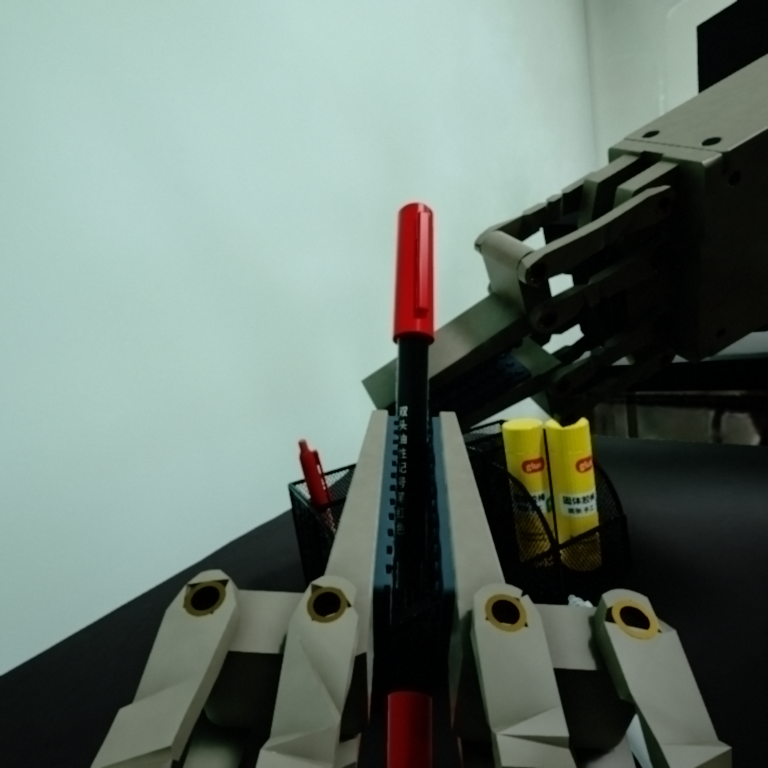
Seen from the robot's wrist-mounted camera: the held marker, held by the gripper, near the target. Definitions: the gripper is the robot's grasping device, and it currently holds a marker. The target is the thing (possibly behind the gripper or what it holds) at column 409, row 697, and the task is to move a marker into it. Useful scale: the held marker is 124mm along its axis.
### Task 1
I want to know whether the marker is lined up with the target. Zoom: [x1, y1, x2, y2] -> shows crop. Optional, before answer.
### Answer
[250, 500, 500, 750]
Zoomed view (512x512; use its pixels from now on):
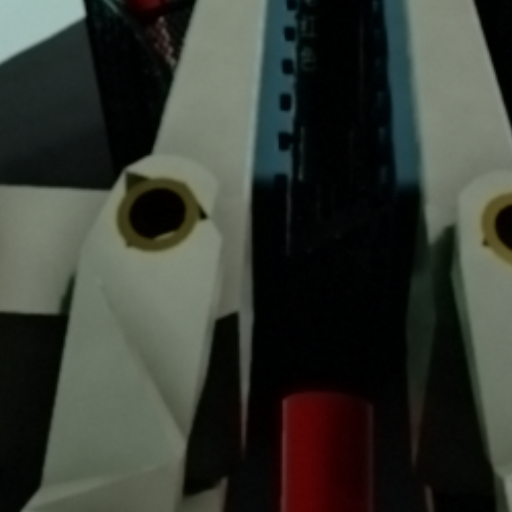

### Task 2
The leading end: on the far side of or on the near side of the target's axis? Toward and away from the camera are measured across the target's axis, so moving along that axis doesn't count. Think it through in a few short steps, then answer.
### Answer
Leading end at (324, 222), target at (327, 403)
Gap along the axis ≈ 19.9 mm
Pushed straight in, it lands at (323, 409)
Its miss has a component of 5.9 px to the far side
Scale that way ≈ 2.47 px/mm
Offset = 5.9 / 2.47 = 2.4 mm
Answer: Far side

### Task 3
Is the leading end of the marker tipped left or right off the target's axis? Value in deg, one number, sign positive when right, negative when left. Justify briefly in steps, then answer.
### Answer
Leading end at (324, 222)
20 mm back along its center line: (327, 55)
If it were straight, that would be at (325, 75)
The difference has a component of 1.9 px right
At about 7.31 px/mm, that's 1.9 / 7.31 = 0.3 mm
Its rear end leans asin(0.3 / 20) = 1° that way, so its leading end points left
Answer: -1

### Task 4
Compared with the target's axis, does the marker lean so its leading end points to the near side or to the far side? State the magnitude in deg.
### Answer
Far side, 28°

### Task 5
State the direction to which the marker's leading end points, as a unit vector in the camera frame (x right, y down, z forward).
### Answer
[-0.04, 0.94, -0.33]

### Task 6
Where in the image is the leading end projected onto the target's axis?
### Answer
(327, 214)

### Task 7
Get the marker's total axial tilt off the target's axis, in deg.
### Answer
28°
